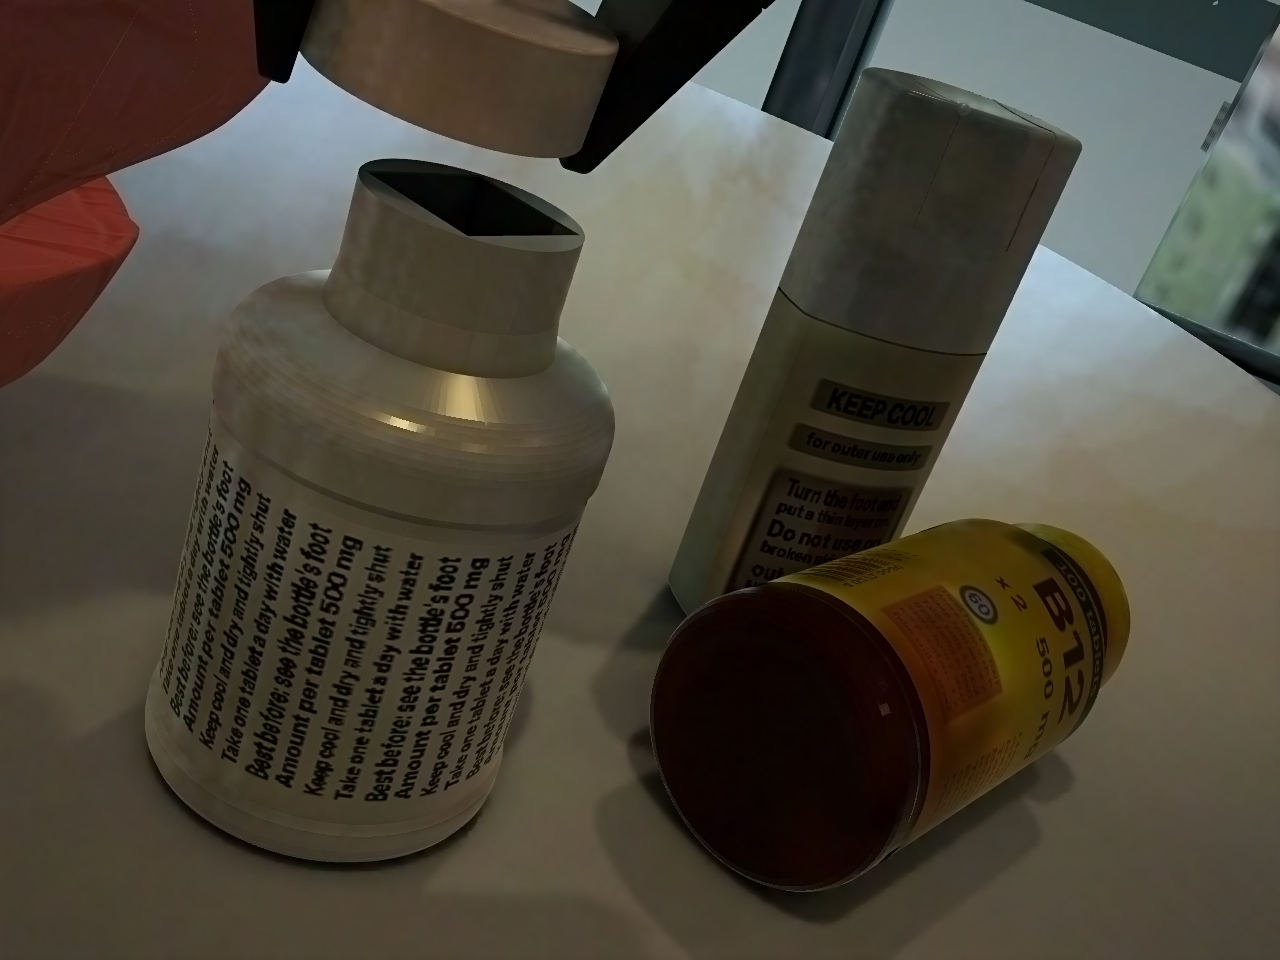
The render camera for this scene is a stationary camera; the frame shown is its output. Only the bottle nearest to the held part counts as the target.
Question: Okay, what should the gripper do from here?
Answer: Swing the held part's rear end 3° left and 3° away from the camera, pivoting on its lower end. Shift the held part 7.6 mm right and 7.3 mm toward the camera. Then push it straight on.
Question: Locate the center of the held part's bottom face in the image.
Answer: (444, 90)
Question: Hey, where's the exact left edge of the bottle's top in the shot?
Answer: (357, 168)
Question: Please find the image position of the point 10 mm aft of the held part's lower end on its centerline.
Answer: (467, 18)
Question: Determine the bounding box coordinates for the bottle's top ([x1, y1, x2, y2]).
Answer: [358, 158, 585, 252]
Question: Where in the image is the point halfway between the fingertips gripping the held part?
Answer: (413, 115)
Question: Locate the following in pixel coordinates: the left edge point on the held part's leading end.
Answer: (299, 35)
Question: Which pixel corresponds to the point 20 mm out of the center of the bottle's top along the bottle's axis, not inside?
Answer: (514, 56)
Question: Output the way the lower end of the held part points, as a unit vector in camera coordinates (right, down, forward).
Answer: [-0.37, 0.81, 0.45]
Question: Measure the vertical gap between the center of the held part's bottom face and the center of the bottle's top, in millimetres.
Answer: 11.6 mm
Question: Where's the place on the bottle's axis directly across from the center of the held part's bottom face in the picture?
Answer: (497, 119)
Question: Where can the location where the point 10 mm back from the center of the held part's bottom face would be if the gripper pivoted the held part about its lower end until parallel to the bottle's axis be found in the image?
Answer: (463, 16)
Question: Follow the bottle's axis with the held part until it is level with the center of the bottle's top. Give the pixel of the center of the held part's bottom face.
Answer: (423, 172)
